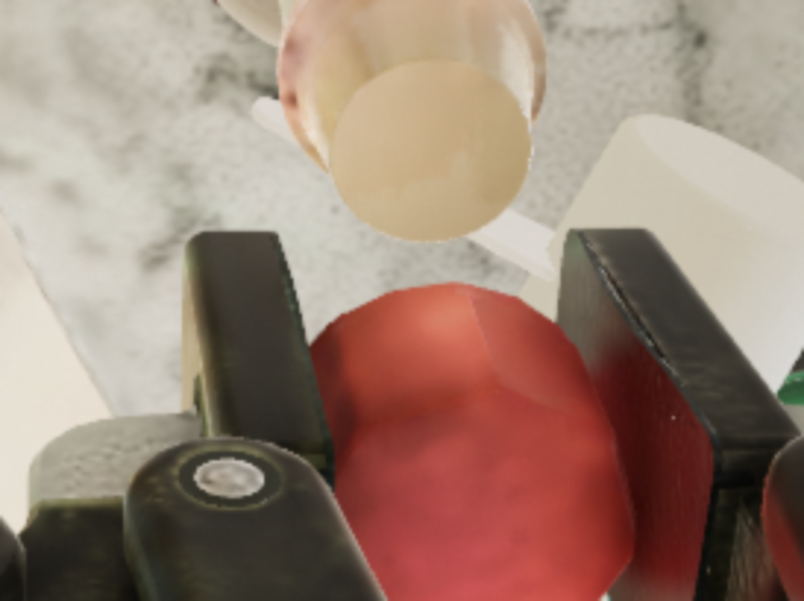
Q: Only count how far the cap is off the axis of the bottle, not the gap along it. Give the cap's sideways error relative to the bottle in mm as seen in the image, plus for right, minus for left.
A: -4 mm

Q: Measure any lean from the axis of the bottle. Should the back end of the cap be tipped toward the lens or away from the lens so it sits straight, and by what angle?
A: Toward the lens, 5°

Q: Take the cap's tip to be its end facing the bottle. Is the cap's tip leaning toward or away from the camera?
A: It's leaning toward the camera.

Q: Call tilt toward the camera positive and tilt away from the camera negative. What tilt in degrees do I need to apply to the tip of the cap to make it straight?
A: -5°

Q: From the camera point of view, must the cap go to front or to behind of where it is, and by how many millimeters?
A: To front, 6 mm

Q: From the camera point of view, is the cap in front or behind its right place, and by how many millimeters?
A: Behind, 6 mm

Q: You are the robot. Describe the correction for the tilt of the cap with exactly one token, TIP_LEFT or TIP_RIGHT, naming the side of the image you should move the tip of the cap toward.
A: TIP_RIGHT

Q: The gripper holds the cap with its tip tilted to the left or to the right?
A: The tip is tilted to the left.
